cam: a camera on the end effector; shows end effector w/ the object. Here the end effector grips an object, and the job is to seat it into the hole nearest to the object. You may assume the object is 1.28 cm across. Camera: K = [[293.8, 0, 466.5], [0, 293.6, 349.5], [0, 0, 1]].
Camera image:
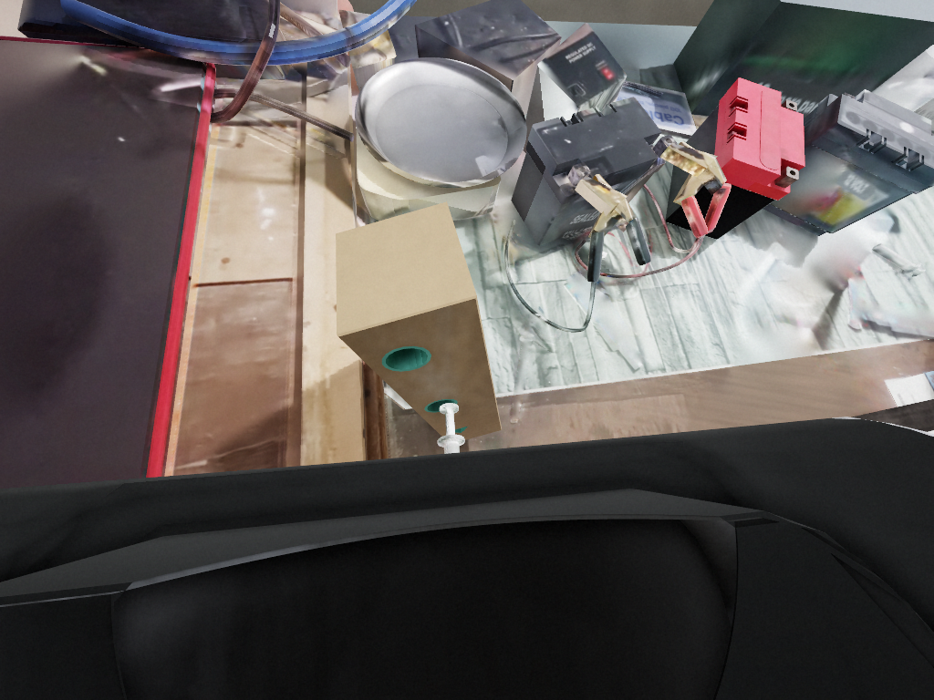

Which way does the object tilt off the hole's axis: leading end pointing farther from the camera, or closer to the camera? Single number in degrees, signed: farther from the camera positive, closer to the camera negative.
8
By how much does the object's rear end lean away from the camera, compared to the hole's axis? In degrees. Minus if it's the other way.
-8
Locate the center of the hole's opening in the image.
(441, 406)
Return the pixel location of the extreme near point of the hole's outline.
(440, 400)
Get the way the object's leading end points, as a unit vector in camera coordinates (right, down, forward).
[-0.09, -0.78, 0.61]
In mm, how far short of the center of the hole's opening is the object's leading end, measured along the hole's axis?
1.9 mm
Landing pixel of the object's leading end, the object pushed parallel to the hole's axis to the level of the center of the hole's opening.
(448, 404)
